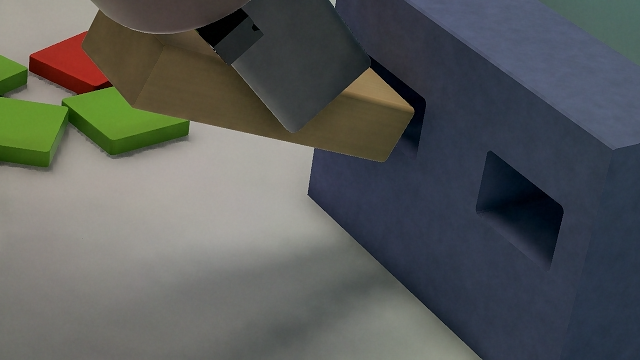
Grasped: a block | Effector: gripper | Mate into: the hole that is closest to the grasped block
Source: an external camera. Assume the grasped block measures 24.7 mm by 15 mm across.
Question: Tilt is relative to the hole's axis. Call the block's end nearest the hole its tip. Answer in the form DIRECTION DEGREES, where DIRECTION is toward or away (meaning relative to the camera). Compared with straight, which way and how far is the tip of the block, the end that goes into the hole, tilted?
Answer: away 15
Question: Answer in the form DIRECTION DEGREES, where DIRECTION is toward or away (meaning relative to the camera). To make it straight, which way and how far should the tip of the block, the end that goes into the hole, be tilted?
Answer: toward 15
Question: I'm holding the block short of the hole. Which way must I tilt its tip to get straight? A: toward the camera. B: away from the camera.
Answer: A
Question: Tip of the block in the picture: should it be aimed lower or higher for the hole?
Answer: higher
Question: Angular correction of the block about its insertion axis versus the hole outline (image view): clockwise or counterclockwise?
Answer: counterclockwise
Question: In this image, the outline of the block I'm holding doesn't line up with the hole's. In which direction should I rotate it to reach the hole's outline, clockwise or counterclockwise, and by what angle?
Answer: Counterclockwise, 5°.
